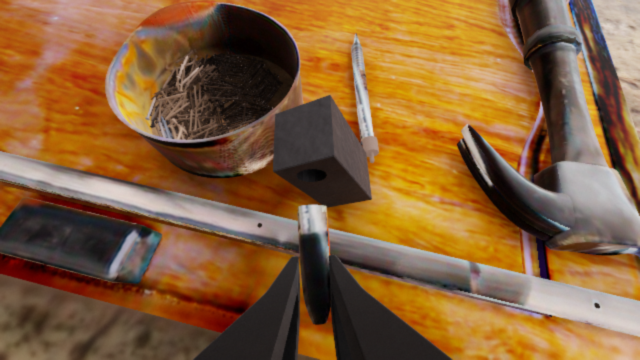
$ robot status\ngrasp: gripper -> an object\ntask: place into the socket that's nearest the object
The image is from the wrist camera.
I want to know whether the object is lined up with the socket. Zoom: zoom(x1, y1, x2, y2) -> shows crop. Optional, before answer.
zoom(190, 130, 420, 360)
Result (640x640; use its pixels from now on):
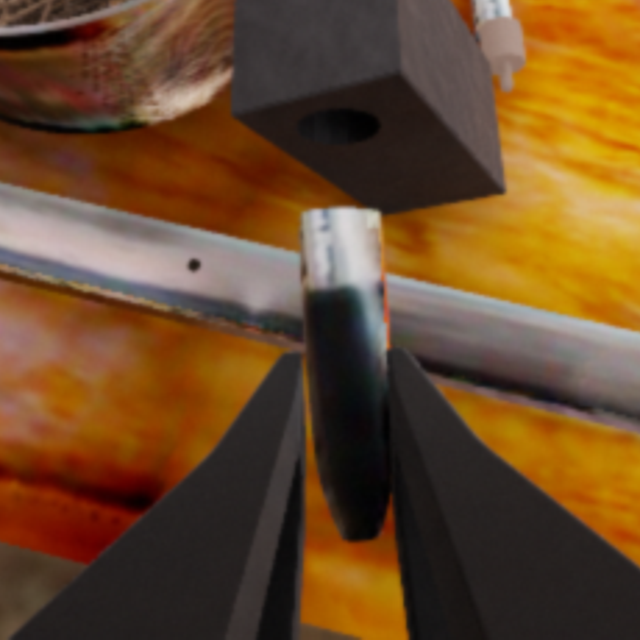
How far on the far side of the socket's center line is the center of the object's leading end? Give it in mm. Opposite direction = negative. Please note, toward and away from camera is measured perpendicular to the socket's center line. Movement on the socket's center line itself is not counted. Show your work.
Leading end at (339, 212), socket at (338, 127)
Gap along the axis ≈ 14.3 mm
Pushed straight in, it lands at (338, 133)
Its miss has a component of 6.1 px further from the camera
Scale that way ≈ 2.47 px/mm
Offset = 6.1 / 2.47 = 2.5 mm
So: 2.5
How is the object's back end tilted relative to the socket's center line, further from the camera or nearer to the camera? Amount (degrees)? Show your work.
If it were straight, the object would be seen about 71° from end-on
It's seen about 82° from end-on
Its back end leans 82 - 71 = 11° further from the camera, so its leading end points nearer to the camera
So: 11° further
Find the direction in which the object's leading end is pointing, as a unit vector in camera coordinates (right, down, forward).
[-0.05, -0.97, 0.24]
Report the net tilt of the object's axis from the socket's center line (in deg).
11
